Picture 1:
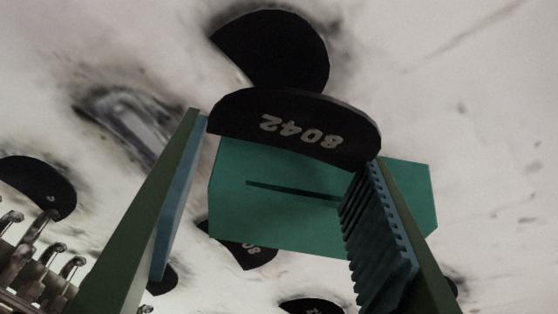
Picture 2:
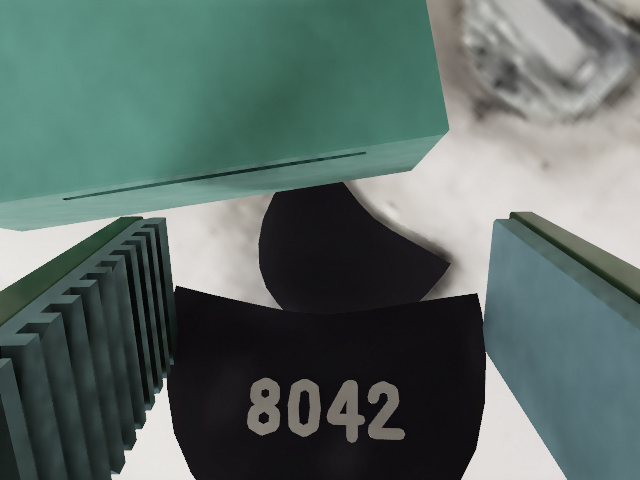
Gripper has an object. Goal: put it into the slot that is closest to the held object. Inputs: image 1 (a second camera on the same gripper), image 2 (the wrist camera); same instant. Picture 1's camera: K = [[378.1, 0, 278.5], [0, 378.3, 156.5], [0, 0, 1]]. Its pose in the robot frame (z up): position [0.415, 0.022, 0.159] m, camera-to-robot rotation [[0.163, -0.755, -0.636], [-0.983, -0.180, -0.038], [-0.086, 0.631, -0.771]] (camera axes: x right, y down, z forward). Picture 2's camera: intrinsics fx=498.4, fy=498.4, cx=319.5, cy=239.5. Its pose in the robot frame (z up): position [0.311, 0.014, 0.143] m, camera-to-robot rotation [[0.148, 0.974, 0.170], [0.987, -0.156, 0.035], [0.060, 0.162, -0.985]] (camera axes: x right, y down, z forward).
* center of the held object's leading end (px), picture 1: (281, 153)
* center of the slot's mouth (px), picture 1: (314, 194)
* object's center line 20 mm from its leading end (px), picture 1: (302, 131)
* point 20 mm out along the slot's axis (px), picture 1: (326, 166)
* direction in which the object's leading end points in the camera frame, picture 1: [-0.29, 0.32, 0.90]
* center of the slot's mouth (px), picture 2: (215, 175)
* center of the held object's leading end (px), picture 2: (326, 287)
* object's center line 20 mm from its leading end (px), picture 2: (322, 408)
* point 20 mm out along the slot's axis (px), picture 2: (232, 287)
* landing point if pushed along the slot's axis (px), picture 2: (306, 161)
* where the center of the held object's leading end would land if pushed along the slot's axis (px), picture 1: (273, 187)
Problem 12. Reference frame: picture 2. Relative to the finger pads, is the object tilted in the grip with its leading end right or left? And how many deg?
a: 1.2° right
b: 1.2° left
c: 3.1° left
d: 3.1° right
d
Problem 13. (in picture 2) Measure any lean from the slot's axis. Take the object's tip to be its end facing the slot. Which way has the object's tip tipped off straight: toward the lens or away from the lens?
Away from the lens, by 14.1°.
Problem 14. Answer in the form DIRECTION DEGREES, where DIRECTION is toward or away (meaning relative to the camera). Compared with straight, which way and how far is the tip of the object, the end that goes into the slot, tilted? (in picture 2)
away 14.1
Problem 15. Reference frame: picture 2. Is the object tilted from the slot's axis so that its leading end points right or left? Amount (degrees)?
right, 12.2°
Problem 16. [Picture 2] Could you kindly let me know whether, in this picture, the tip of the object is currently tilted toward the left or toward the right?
The tip is tilted toward the right.
